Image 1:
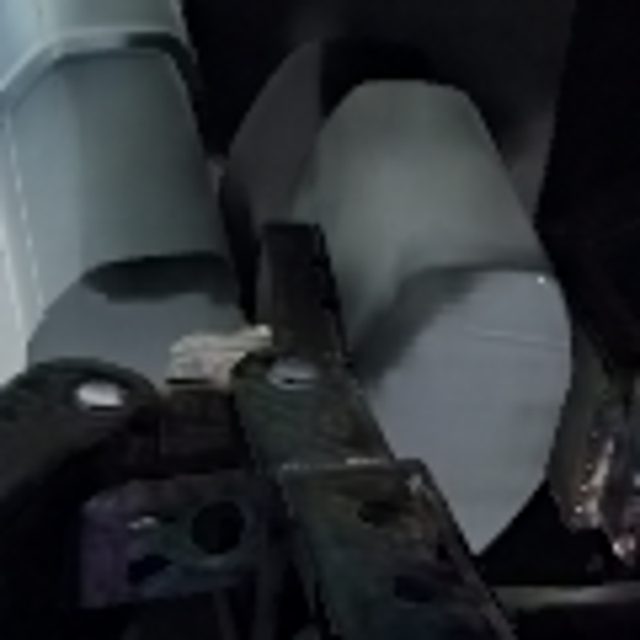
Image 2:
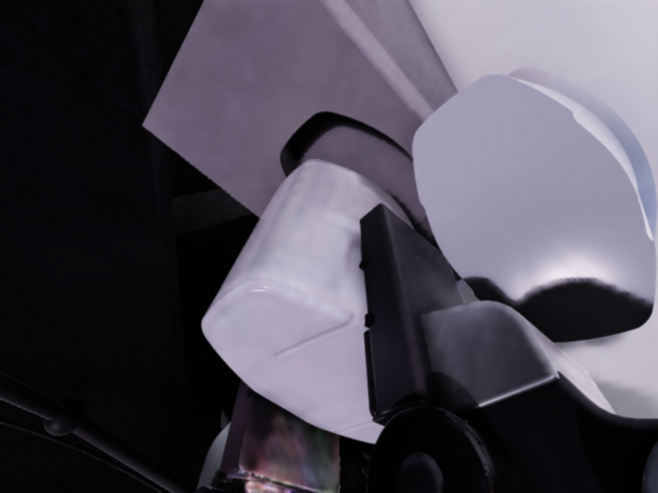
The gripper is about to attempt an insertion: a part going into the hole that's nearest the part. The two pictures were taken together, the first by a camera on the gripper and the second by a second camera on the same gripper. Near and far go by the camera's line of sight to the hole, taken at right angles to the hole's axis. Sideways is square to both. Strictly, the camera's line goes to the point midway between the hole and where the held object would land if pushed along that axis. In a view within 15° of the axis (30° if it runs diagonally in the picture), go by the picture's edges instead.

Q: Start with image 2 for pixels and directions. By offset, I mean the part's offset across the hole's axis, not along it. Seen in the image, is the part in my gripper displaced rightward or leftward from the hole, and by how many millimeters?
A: Leftward, 0.8 mm
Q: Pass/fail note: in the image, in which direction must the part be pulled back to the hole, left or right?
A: Right
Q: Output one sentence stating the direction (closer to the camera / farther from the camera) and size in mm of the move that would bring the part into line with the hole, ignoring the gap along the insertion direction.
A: Move it 4.7 mm closer to the camera.
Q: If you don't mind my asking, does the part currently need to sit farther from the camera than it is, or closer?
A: closer
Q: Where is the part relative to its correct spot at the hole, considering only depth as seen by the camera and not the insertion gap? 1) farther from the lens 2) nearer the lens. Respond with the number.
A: 1
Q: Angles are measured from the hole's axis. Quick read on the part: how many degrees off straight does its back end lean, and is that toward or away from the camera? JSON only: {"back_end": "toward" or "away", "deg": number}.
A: {"back_end": "toward", "deg": 4}
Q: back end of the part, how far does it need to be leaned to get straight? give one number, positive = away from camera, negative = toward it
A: +4°
